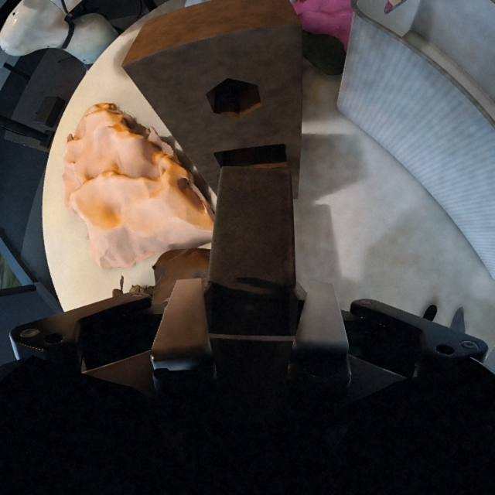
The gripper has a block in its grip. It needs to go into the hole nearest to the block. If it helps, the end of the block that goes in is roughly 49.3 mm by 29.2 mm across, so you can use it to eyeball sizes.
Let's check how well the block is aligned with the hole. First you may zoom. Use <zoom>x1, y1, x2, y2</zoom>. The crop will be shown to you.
<zoom>90, 90, 380, 380</zoom>
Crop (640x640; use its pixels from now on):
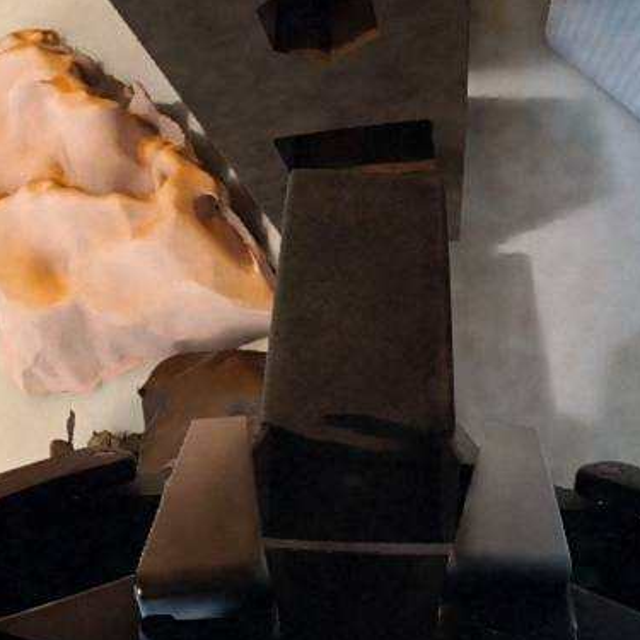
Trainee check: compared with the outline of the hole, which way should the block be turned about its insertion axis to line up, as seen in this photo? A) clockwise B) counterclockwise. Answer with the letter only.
B
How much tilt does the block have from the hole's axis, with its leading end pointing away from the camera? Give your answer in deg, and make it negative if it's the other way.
9.1
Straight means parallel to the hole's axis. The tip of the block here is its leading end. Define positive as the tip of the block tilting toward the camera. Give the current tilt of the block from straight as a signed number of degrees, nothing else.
-9.1
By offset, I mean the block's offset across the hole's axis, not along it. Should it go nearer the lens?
Yes
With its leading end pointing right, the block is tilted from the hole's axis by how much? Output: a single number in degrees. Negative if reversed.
4.3
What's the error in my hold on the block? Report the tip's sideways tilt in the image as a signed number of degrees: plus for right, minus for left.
4.3°
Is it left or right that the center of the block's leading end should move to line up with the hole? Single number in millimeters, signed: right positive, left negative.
-2
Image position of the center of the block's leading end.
(366, 195)
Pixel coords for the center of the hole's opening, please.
(358, 153)
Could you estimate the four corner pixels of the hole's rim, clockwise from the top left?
(271, 138), (433, 118), (435, 169), (295, 184)
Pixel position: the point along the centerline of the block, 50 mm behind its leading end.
(360, 332)
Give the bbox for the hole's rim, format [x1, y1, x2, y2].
[271, 118, 435, 184]
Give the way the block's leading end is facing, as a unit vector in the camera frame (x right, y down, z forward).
[0.05, -0.93, 0.36]
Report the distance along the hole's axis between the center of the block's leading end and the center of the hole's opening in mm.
12 mm
